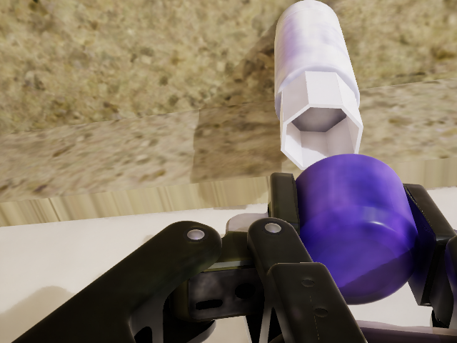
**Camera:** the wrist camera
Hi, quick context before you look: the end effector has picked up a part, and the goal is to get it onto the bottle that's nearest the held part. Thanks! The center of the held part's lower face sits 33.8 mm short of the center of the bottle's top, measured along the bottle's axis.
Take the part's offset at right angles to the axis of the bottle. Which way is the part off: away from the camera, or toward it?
away

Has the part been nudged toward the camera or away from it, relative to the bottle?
Away from it

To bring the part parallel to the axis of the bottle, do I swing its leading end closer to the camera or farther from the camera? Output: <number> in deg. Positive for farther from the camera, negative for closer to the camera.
-1
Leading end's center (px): (344, 198)
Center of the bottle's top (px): (321, 138)
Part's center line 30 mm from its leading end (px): (357, 265)
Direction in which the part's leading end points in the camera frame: [0.07, -0.57, 0.82]
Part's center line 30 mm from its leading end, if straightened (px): (357, 267)
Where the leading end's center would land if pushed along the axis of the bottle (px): (334, 141)
